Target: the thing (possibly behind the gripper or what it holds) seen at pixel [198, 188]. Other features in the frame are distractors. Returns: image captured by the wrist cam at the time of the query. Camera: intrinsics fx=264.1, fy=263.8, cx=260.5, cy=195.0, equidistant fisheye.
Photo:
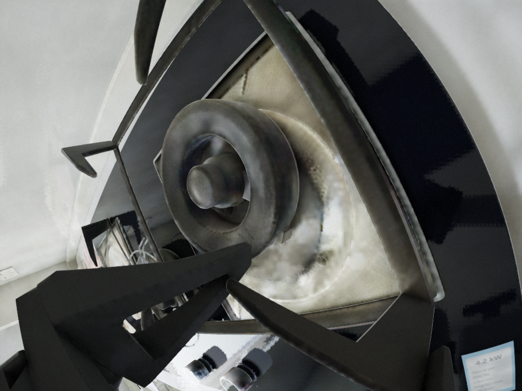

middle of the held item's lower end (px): (203, 193)
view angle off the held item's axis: 50°
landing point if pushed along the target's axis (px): (207, 191)
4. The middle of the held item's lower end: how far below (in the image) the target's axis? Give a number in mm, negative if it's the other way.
+4.5
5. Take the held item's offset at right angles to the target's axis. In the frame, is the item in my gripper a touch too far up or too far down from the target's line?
down
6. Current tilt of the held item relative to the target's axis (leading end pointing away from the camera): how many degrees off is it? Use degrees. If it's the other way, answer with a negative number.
+1
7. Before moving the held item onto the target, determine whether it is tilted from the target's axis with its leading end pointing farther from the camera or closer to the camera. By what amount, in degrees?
farther, 1°
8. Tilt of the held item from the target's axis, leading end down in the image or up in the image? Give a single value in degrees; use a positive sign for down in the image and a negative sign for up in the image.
0
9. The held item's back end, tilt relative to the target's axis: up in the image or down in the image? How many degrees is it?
0°
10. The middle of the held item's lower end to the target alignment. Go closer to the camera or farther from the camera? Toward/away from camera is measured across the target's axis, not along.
farther
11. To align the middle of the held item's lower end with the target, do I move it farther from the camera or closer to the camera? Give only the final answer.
farther
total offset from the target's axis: 9.7 mm
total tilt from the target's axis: 1°
